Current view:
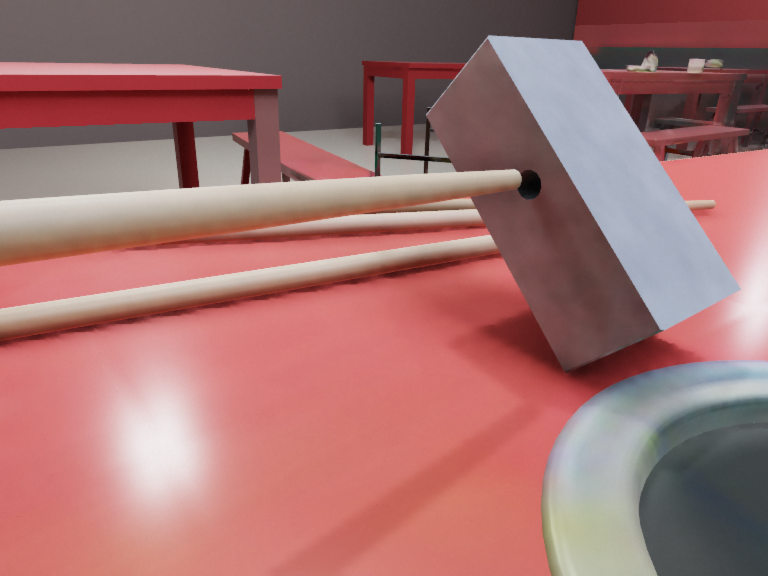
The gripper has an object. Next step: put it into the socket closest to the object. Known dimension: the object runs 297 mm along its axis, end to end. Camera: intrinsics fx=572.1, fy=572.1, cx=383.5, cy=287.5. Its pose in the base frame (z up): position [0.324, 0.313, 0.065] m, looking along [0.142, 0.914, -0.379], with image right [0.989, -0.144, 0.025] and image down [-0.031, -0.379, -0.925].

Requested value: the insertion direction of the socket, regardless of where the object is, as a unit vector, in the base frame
[0.86, 0.51, 0.00]
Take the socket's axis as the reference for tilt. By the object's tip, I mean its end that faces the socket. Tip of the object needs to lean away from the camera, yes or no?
No
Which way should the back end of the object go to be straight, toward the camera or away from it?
Away from the camera, by 5°.
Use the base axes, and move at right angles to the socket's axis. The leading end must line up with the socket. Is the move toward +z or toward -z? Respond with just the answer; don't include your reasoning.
-z
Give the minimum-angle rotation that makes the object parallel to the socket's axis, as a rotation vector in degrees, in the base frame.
[2, -3, -4]
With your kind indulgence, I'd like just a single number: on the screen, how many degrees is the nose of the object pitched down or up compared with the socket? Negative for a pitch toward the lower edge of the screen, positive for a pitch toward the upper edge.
-2°
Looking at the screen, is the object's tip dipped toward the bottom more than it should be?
Yes
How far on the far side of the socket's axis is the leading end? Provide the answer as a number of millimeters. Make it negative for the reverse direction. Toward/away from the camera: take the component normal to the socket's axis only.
-1.1
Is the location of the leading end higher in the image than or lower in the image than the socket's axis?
Higher
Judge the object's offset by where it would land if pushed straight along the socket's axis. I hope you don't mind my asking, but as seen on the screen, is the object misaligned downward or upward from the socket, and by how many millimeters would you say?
Upward, 1.6 mm
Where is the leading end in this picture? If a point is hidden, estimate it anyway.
(514,179)
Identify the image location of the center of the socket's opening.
(528,184)
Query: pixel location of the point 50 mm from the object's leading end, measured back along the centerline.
(324,199)
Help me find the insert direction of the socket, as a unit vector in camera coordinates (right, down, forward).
[0.78, -0.22, 0.59]
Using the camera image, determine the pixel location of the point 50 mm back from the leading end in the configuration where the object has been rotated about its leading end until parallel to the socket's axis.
(310,213)
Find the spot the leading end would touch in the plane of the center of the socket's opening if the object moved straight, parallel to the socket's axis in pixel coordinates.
(532,176)
